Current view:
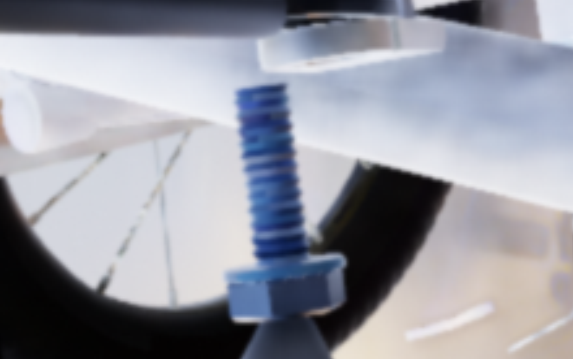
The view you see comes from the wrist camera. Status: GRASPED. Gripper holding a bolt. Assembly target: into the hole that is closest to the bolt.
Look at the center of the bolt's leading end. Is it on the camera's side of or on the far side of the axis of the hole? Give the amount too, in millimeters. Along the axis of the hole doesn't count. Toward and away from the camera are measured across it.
Can't tell exactly from this view: somewhere between 1 mm to the camera's side and 13 mm to the far side. A closer look or another angle would help.

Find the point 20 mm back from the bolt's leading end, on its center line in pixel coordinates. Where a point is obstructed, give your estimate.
(286,293)

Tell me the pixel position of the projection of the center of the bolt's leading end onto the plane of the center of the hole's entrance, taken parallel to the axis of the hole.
(258,77)

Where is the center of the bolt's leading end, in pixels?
(259,87)

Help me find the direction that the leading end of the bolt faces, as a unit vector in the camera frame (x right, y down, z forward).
[-0.13, -0.99, -0.04]

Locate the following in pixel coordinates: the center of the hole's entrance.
(328,60)

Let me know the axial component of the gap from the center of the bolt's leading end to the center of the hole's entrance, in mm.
1 mm

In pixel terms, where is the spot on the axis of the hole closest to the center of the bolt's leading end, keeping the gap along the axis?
(329,71)
